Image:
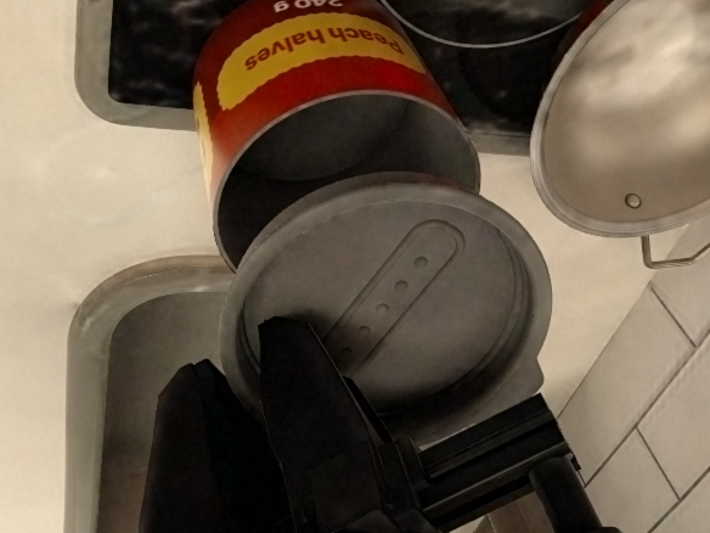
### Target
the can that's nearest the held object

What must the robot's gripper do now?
Swing the held object's tail end 11° further from the camera, pivoting on its leading end. Move the held object 1.1 mm to the right and 3.3 mm further from the camera. Then slide it straight in.
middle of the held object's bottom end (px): (380, 304)
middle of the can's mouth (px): (351, 209)
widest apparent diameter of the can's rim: 265 px
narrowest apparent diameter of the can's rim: 198 px
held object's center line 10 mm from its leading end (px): (390, 334)
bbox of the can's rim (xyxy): [217, 93, 475, 302]
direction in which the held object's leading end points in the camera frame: [-0.17, -0.55, 0.82]
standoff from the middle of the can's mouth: 33.8 mm
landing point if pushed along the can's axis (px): (342, 201)
